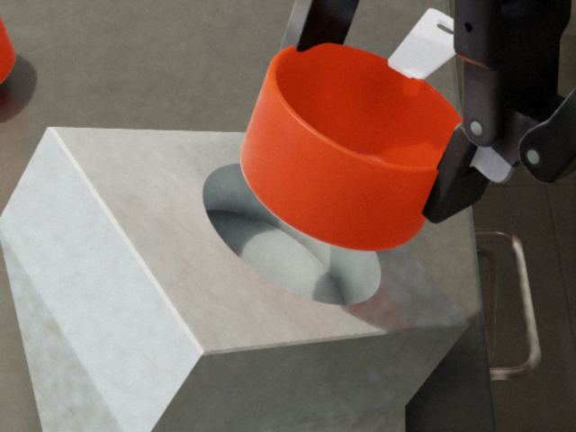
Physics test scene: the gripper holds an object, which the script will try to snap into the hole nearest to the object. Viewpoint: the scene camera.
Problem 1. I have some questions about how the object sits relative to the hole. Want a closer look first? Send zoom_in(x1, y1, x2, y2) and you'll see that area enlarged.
zoom_in(150, 80, 470, 400)
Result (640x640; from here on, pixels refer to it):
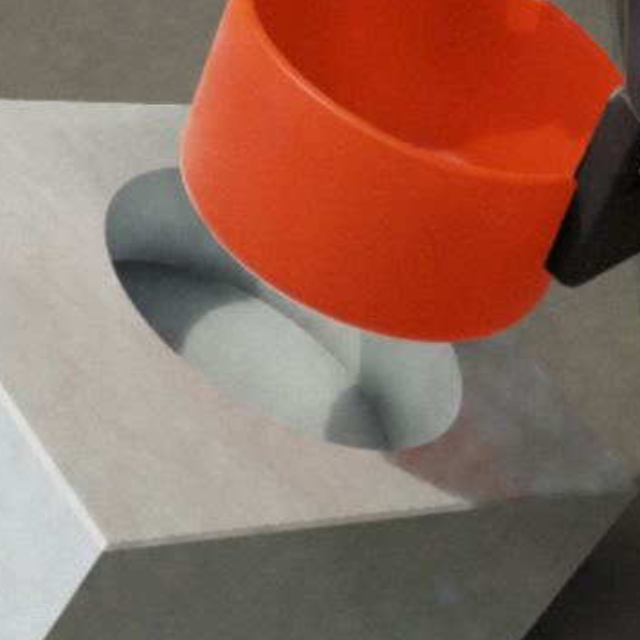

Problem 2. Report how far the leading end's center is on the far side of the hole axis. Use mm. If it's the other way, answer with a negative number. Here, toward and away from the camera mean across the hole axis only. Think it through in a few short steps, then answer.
Leading end at (356, 226), hole at (286, 303)
Gap along the axis ≈ 20.7 mm
Pushed straight in, it lands at (290, 325)
Its miss has a component of 15.9 px closer to the camera
Scale that way ≈ 3.27 px/mm
Offset = 15.9 / 3.27 = 4.9 mm
So: -4.9

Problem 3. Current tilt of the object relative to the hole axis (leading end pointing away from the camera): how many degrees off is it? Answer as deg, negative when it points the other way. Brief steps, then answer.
Leading end at (356, 226)
30 mm back along its center line: (432, 65)
If it were straight, that would be at (459, 74)
The difference has a component of 6.0 px closer to the camera
At about 2.89 px/mm, that's 6.0 / 2.89 = 2.1 mm
Its tail end leans asin(2.1 / 30) = 4° that way, so its leading end points farther from the camera
So: 4

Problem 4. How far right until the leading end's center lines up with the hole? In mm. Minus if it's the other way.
-2.3

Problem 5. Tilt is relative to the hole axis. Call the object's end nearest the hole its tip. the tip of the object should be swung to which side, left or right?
left

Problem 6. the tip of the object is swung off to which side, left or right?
right
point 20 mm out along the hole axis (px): (350, 208)
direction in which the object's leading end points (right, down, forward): [-0.35, 0.76, 0.55]
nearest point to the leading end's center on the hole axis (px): (352, 205)
